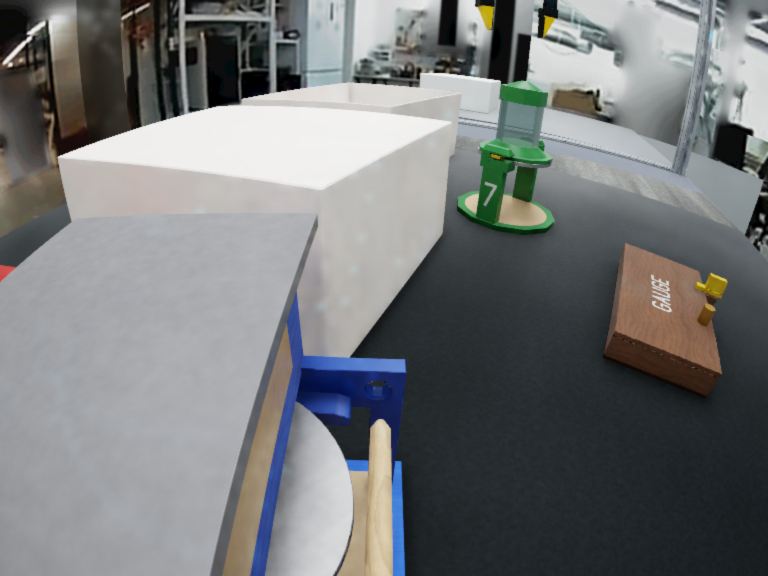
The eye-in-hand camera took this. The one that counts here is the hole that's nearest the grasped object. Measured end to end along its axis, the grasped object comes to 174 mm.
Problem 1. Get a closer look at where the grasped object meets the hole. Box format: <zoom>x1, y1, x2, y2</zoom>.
<zoom>300, 360, 440, 500</zoom>
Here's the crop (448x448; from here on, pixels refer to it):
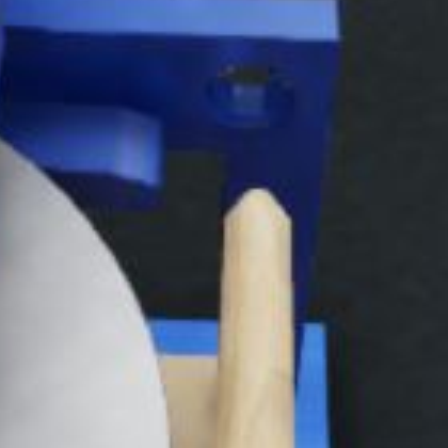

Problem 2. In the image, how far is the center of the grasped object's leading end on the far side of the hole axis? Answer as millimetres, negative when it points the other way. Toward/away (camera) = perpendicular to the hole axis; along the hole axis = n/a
+6.3

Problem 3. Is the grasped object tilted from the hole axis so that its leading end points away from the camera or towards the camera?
away

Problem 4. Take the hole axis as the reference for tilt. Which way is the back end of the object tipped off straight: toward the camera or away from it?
The back end is tipped toward the camera.

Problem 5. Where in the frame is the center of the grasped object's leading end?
(257, 197)

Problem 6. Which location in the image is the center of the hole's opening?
(250, 98)

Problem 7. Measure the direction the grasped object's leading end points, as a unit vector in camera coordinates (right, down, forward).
[0.00, -0.37, 0.93]

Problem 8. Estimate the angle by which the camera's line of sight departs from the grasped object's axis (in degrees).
41

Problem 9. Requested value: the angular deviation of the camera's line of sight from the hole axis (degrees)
49

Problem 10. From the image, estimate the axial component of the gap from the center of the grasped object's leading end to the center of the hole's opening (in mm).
11.5

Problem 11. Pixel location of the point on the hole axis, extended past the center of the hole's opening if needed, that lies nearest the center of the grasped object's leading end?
(249, 167)

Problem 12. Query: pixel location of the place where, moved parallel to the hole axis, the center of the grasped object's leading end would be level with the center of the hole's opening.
(258, 129)

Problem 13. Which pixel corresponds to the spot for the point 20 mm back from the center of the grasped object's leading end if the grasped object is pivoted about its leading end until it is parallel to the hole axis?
(257, 331)

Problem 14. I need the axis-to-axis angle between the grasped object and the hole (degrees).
12
